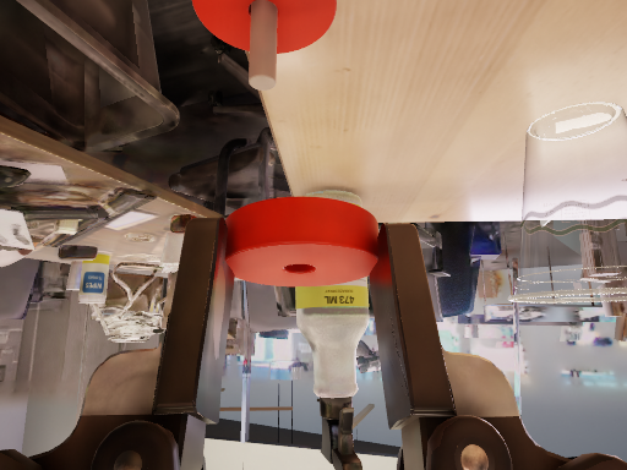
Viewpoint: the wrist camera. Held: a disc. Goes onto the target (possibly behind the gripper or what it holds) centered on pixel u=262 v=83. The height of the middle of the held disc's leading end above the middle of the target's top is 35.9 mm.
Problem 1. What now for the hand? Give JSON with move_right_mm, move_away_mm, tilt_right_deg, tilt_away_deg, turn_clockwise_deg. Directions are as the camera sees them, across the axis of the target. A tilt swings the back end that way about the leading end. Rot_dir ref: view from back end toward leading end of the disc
{"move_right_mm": -9.9, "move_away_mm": -4.0, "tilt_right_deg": 0, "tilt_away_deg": 8, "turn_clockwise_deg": 0}
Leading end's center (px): (301, 228)
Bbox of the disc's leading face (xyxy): [223, 195, 378, 251]
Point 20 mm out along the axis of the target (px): (260, 159)
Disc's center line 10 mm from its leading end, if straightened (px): (301, 269)
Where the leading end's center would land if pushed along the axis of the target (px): (301, 94)
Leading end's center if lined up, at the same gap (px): (259, 224)
